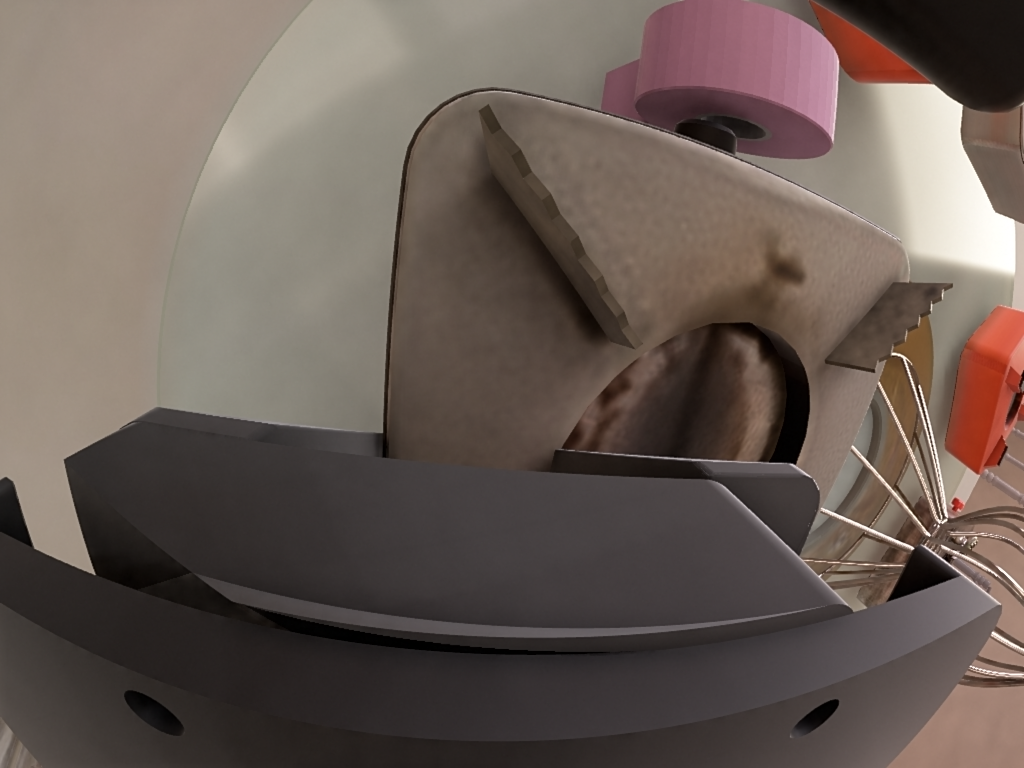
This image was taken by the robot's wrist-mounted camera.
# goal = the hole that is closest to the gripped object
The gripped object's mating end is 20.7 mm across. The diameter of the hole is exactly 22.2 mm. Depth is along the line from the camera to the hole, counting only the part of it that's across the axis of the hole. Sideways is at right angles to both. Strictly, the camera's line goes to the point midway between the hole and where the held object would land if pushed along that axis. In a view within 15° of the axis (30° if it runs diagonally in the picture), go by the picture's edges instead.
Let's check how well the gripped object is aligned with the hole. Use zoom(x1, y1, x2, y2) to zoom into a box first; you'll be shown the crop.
zoom(610, 10, 890, 290)
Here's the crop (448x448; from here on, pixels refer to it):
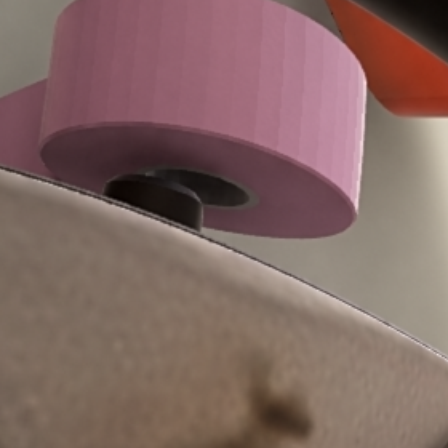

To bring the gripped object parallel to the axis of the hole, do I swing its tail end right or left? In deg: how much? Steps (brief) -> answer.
Leading end at (155, 186)
30 mm back along its center line: (129, 330)
If it were straight, that would be at (132, 330)
The difference has a component of 3.3 px left
At about 5.09 px/mm, that's 3.3 / 5.09 = 0.6 mm
Its tail end leans asin(0.6 / 30) = 1° that way, so its leading end points right
=> right, 1°

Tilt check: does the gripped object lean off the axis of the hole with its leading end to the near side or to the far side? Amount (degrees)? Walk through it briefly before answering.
If it were straight, the gripped object would be seen about 74° from end-on
It's seen about 77° from end-on
Its tail end leans 77 - 74 = 3° to the far side, so its leading end points to the near side
=> near side, 3°

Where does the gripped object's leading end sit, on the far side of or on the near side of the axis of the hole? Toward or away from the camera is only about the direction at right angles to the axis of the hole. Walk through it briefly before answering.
Leading end at (155, 186), hole at (196, 188)
Gap along the axis ≈ 4.0 mm
Pushed straight in, it lands at (157, 167)
Its miss has a component of 12.2 px to the near side
Scale that way ≈ 1.41 px/mm
Offset = 12.2 / 1.41 = 8.7 mm
=> near side
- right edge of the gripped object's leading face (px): (202, 197)
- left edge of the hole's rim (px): (143, 177)
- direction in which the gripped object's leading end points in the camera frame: [0.15, -0.91, -0.39]
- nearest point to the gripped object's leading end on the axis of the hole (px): (194, 206)
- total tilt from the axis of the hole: 3°
